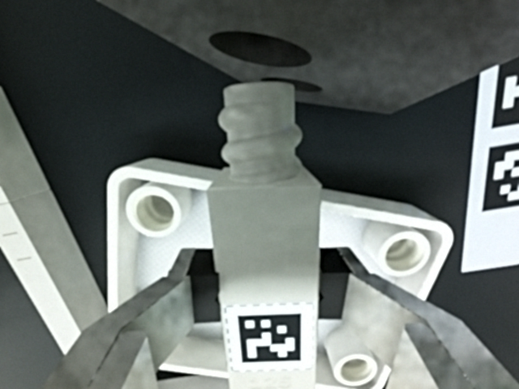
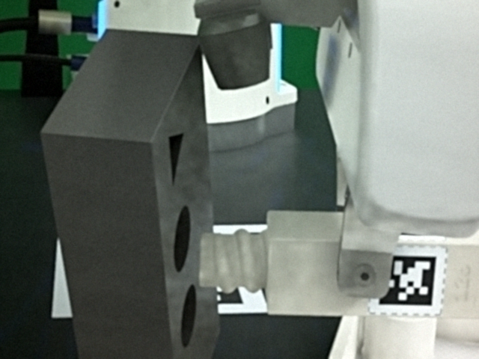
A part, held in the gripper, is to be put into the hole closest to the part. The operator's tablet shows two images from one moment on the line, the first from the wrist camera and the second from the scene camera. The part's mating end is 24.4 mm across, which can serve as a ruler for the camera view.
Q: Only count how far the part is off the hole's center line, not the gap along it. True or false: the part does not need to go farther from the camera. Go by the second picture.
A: True
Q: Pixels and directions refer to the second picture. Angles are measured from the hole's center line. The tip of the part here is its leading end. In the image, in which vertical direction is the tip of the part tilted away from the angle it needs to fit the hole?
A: Down
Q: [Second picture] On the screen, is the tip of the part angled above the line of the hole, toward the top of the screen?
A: No
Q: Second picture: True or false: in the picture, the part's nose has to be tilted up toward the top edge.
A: True
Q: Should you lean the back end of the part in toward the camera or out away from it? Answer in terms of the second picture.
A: toward
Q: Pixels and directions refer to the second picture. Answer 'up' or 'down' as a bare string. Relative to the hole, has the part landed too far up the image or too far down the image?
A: down
